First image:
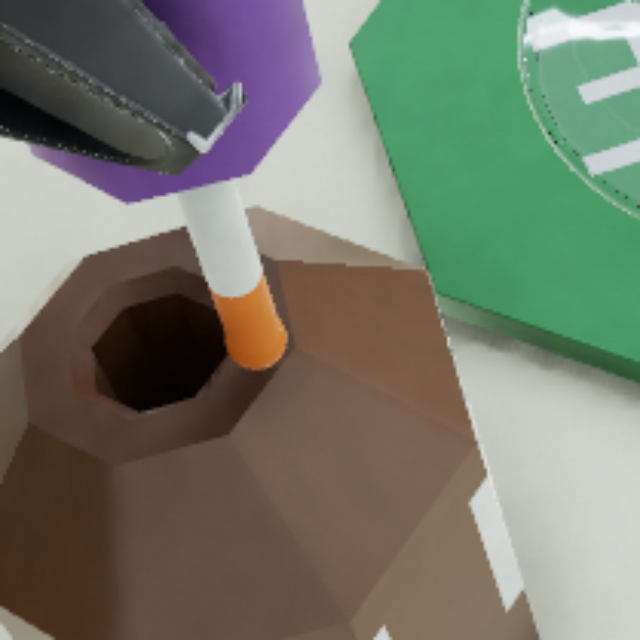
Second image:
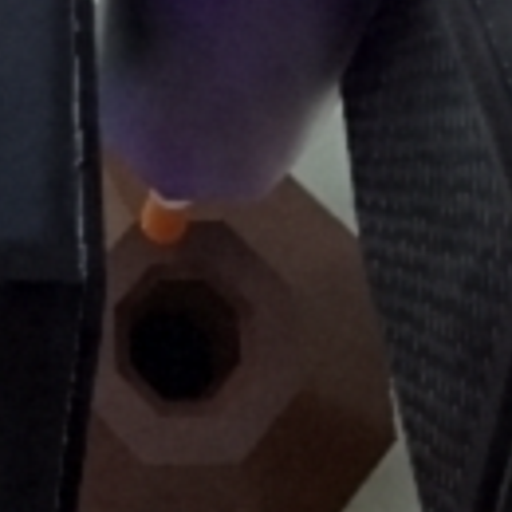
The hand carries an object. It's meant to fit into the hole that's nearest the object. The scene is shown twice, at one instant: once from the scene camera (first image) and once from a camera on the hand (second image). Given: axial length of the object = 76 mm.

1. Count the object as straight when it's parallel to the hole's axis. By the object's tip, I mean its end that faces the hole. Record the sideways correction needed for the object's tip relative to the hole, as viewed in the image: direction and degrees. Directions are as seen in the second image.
Right, 3°
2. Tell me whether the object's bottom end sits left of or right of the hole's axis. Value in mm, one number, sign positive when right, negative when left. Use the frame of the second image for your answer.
-2
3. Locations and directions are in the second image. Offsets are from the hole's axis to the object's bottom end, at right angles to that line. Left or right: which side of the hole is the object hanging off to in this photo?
left
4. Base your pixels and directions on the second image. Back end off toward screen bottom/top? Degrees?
Toward screen top, 9°
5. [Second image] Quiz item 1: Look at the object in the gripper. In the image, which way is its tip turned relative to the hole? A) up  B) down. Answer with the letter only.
B
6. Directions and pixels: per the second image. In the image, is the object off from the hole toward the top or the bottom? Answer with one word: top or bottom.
top
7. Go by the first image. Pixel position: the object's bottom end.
(260, 353)
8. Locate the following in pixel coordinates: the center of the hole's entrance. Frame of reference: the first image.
(152, 340)
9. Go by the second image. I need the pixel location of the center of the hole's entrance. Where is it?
(185, 337)
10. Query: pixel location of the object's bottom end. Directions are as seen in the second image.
(161, 226)
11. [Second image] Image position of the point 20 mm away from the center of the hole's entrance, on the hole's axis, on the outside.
(199, 320)
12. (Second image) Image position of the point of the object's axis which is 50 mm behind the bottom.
(226, 15)
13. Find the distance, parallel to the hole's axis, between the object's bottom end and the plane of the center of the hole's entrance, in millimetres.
2 mm
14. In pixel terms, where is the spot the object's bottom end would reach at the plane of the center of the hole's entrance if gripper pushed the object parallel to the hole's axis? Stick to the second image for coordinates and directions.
(161, 229)
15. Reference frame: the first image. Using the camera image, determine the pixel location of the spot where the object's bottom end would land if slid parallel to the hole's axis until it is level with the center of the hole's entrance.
(267, 369)
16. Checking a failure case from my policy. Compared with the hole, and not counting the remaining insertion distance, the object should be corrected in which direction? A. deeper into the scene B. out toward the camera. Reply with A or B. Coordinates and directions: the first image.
A
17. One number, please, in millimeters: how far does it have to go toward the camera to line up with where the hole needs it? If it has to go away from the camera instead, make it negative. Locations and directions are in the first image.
-7 mm
